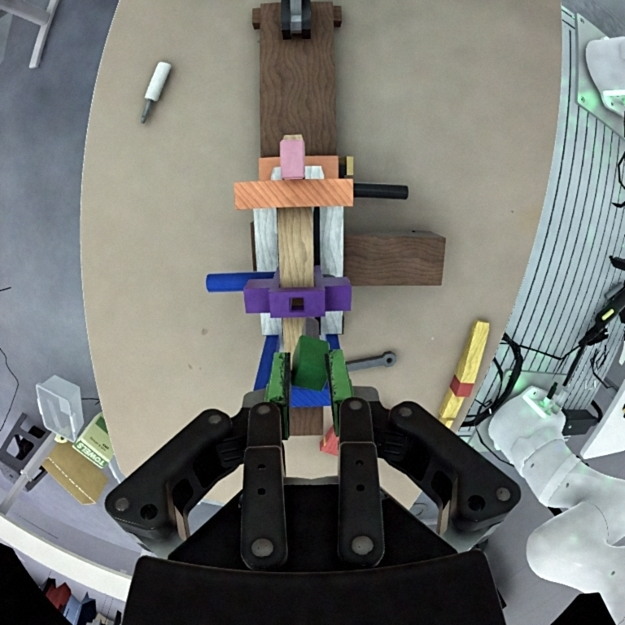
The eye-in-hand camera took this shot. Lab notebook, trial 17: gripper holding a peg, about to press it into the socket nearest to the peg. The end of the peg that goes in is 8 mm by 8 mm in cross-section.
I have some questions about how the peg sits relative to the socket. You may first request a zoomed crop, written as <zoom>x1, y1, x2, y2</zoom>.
<zoom>270, 260, 370, 360</zoom>
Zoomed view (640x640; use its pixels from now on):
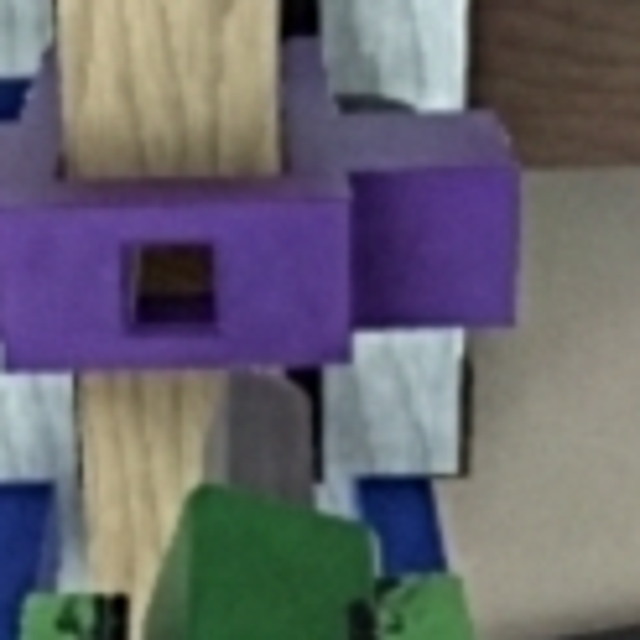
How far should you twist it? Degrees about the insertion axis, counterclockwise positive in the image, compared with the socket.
+19
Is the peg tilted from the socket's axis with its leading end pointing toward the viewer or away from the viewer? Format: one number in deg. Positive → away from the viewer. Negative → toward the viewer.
-7
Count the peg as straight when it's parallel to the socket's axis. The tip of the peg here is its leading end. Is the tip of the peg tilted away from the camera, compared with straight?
No
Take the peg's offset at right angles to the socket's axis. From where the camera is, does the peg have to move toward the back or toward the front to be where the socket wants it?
front
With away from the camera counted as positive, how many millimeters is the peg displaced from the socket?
4.2 mm
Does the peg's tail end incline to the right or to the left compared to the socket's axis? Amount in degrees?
0°
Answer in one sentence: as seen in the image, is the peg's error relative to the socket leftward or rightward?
Its error is rightward.
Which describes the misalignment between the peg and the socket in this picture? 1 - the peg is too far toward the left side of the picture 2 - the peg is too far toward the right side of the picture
2
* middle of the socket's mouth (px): (172, 288)
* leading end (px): (255, 393)
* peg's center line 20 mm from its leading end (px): (257, 514)
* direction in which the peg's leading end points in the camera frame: [-0.02, -0.50, 0.87]
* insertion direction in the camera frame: [-0.02, -0.38, 0.92]
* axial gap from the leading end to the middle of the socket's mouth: 16.1 mm
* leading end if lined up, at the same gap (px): (168, 350)
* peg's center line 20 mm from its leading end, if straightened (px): (257, 488)
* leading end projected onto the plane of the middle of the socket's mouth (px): (253, 328)
